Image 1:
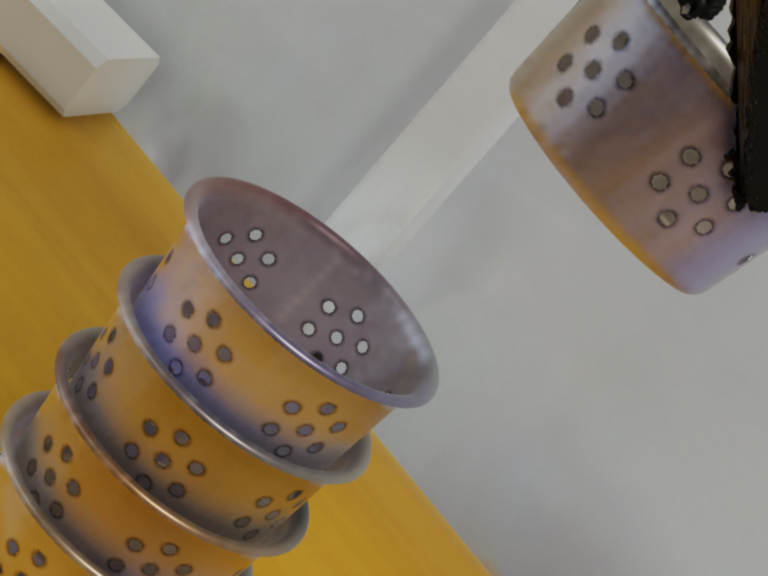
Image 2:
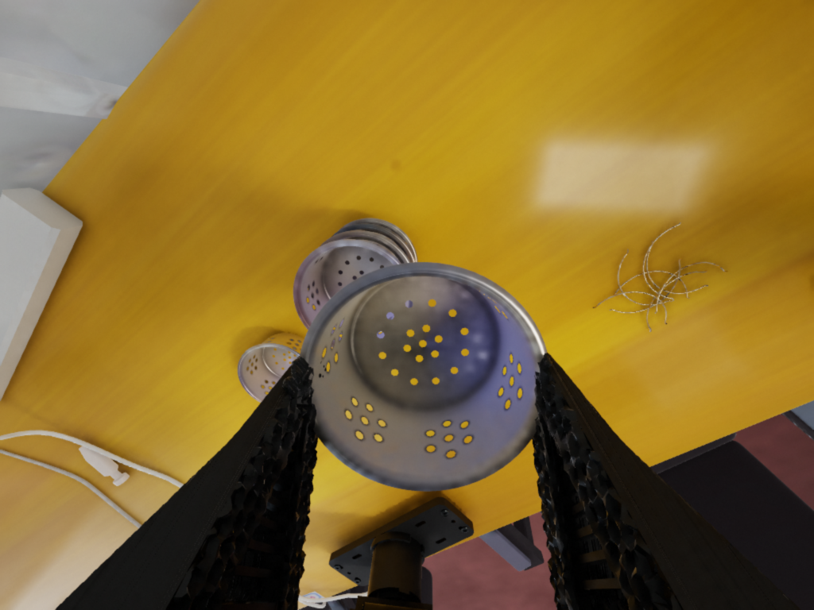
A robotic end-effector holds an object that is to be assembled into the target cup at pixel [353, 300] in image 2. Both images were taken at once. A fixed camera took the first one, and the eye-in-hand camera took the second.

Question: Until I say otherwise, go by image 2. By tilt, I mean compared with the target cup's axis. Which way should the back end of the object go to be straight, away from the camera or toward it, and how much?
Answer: Away from the camera, 8 degrees.
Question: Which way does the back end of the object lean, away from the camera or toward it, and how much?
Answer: Toward the camera, 8 degrees.
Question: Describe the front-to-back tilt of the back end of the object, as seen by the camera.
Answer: Leaning toward the camera
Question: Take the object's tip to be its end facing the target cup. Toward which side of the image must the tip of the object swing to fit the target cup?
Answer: Left
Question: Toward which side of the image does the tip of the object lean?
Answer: Right
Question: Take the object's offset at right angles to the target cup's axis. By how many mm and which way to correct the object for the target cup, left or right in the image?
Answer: 37 mm left
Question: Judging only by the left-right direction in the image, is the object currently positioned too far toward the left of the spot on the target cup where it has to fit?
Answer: No
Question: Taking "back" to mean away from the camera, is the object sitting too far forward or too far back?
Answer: too far forward
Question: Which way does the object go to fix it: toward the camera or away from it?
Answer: Away from the camera, 23 mm.
